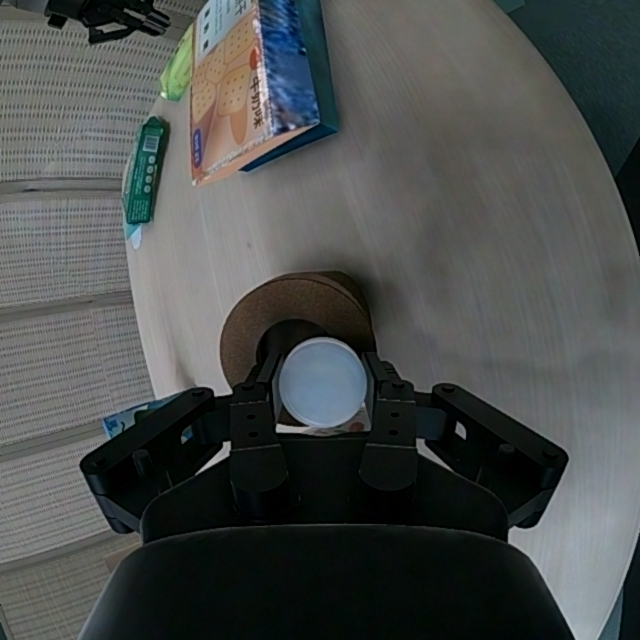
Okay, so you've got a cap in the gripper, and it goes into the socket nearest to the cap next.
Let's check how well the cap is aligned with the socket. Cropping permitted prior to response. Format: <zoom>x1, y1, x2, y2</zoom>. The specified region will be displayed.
<zoom>200, 230, 440, 470</zoom>
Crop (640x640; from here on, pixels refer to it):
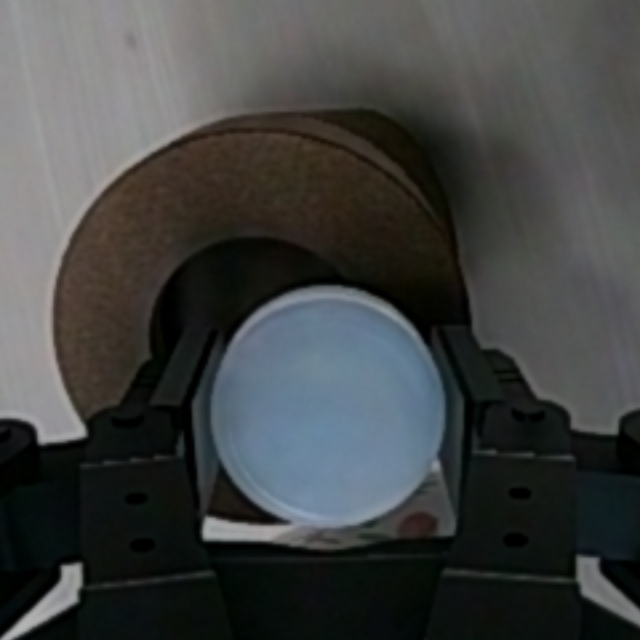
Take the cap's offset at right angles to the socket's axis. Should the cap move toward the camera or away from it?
toward
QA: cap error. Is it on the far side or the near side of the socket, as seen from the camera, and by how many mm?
Far side, 4.6 mm
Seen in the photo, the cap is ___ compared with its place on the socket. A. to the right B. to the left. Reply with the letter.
A
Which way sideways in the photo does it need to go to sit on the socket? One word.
left
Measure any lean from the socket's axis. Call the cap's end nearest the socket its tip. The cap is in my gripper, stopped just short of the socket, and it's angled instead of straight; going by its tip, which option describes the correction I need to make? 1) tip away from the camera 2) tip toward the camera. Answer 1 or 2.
2
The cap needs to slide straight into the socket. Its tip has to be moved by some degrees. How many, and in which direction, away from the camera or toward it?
12 degrees, toward the camera.
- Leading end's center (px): [327, 394]
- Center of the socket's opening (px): [257, 344]
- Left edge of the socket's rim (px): [149, 328]
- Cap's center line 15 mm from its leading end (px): [328, 412]
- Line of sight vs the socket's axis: 21°
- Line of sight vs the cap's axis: 12°
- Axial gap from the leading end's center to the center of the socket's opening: 8.9 mm
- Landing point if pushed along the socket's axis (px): [327, 376]
